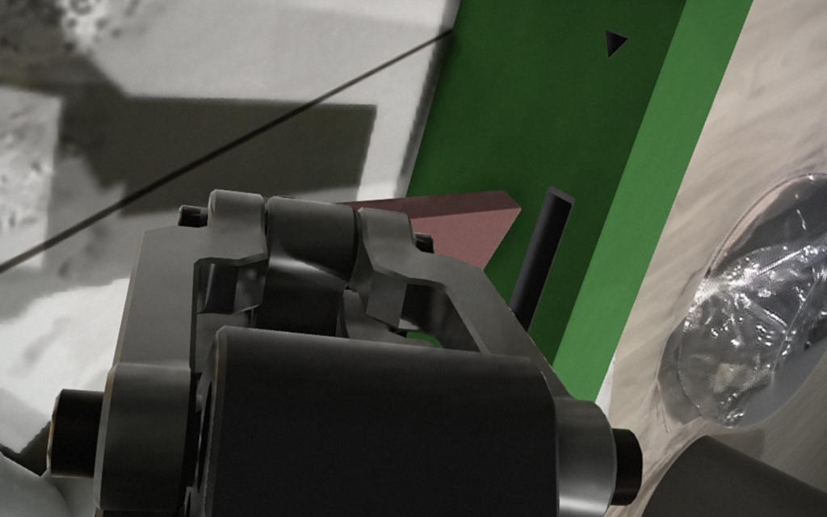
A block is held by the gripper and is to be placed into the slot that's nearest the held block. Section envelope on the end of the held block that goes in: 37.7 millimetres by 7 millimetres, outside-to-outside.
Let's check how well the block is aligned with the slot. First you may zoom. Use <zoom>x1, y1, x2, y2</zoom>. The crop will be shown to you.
<zoom>340, 70, 650, 380</zoom>
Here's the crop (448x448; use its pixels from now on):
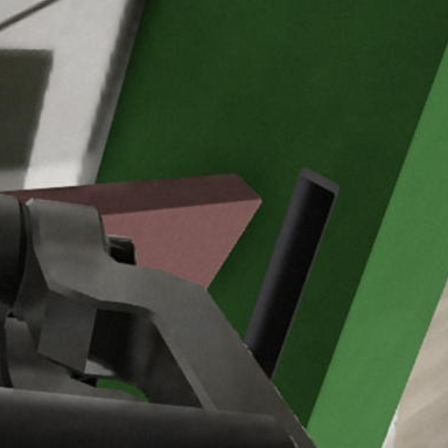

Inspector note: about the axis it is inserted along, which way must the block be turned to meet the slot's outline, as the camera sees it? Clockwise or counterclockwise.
counterclockwise

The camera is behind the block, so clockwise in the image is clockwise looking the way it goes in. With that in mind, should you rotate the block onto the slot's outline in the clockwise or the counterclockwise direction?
Rotate it in the counterclockwise direction.

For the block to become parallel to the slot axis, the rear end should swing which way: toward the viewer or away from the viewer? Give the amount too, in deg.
0°

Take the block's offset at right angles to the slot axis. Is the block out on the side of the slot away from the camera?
Yes

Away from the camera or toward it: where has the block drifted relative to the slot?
Away from it

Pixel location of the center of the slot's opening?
(283, 284)

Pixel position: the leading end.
(200, 267)

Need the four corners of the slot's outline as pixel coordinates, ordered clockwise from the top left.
(300, 175), (335, 193), (267, 389), (235, 368)

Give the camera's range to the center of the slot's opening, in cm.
25.0 cm

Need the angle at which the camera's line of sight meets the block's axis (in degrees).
38°

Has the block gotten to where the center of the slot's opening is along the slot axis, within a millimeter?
no

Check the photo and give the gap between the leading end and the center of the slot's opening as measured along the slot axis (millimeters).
16 mm

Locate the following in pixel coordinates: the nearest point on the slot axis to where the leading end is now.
(229, 296)

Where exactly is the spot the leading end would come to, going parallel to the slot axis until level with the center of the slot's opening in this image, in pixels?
(254, 257)
